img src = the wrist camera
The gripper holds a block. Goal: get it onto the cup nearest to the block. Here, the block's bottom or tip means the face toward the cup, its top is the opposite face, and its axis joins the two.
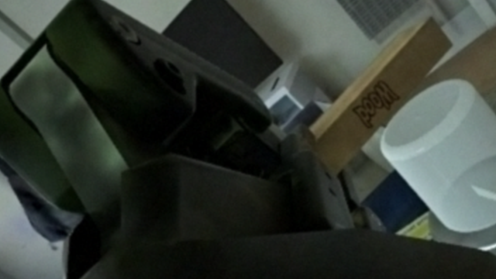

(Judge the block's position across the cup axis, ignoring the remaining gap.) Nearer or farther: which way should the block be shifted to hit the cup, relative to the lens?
Farther

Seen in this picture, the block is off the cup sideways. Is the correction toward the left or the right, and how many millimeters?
Toward the right, 12.4 mm

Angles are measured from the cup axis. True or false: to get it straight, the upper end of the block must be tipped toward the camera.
True

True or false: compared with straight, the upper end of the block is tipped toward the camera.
False

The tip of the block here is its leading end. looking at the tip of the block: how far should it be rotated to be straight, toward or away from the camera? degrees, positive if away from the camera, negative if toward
+4°
